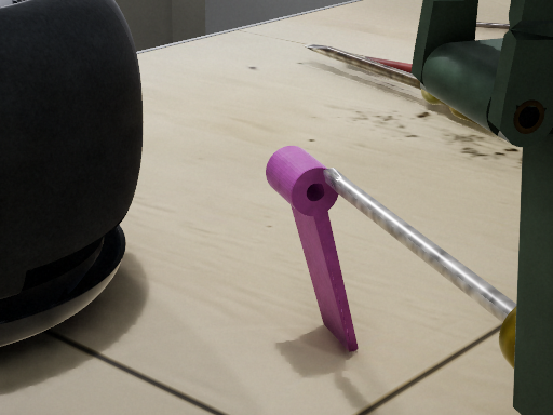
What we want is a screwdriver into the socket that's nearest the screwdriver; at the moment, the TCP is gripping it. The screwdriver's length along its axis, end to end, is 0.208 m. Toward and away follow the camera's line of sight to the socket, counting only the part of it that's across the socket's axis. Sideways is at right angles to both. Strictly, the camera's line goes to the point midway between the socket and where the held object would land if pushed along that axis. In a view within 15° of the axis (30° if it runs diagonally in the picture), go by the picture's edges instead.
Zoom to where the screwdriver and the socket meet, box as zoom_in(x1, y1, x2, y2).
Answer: zoom_in(270, 120, 380, 230)
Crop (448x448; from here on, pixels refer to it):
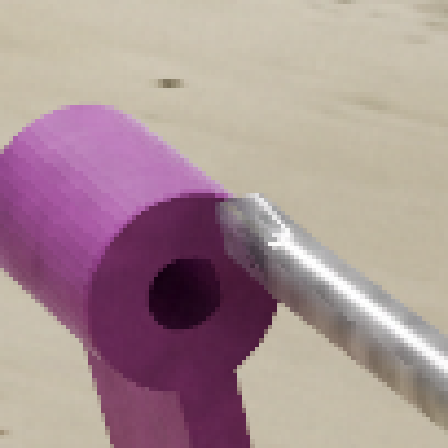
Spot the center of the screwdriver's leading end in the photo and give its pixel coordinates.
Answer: (224, 206)
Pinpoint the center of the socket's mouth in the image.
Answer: (185, 293)
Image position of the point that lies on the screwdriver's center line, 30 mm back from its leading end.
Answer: (381, 327)
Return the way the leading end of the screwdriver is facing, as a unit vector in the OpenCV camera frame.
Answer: [-0.36, -0.33, 0.87]
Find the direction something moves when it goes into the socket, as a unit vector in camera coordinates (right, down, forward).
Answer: [-0.36, -0.34, 0.87]
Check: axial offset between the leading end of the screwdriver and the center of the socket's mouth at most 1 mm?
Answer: Yes
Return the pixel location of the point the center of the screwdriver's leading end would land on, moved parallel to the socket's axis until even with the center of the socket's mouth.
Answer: (220, 203)
